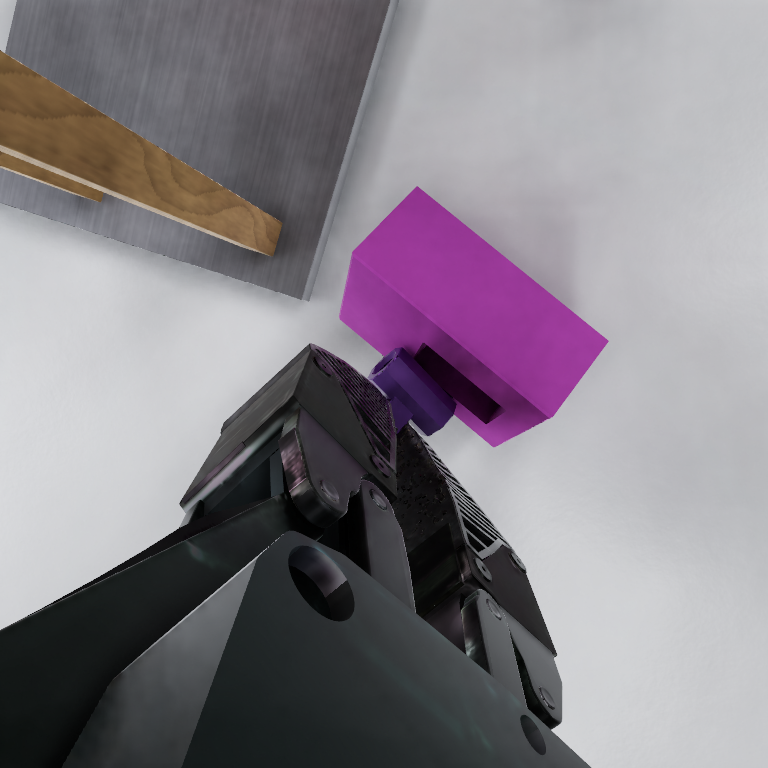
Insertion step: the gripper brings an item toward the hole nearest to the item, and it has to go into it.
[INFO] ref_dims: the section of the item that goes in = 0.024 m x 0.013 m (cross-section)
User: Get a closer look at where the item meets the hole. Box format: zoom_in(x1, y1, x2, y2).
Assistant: zoom_in(290, 280, 520, 510)
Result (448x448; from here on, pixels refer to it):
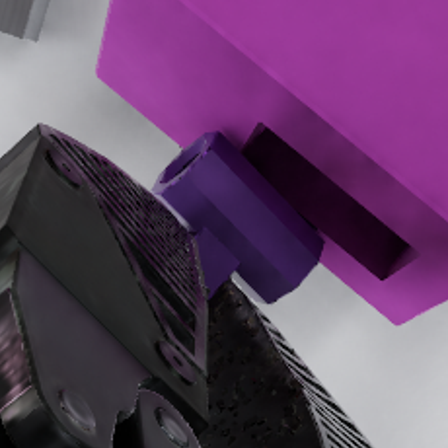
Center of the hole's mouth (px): [323, 204]
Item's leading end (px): [266, 187]
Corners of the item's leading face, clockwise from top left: [203, 131], [221, 129], [330, 243], [307, 240]
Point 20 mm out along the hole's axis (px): [238, 308]
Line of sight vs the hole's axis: 68 degrees
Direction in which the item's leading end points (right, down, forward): [0.66, -0.72, 0.20]

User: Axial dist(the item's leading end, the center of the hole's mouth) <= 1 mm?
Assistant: Yes
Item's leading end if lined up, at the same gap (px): [320, 208]
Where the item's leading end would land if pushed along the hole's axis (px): [269, 183]

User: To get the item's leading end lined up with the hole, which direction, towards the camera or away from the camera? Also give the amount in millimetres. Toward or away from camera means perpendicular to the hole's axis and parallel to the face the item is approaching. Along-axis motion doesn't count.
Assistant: Towards, 7 mm

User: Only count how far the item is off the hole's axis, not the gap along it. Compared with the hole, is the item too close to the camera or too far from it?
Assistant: Too far

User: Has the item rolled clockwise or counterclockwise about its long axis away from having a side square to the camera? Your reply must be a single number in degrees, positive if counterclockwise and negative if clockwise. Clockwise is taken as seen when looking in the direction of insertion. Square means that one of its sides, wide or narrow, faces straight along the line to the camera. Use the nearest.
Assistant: -16

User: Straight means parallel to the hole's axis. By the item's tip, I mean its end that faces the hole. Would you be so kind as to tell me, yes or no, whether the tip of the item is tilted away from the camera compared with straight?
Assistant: No

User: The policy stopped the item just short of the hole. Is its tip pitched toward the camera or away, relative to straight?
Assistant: Its tip is pitched toward the camera.

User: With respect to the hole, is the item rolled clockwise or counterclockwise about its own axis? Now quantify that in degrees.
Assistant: Clockwise, 18 degrees

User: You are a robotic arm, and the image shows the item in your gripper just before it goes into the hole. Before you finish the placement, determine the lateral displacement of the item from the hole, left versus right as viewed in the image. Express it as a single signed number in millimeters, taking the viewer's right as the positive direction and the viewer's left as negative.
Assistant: -8 mm

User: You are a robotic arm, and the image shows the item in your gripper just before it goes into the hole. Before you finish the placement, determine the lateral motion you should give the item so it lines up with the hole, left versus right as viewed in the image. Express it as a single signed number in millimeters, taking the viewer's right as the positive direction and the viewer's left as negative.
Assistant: +8 mm

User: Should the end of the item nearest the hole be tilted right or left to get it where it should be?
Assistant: left
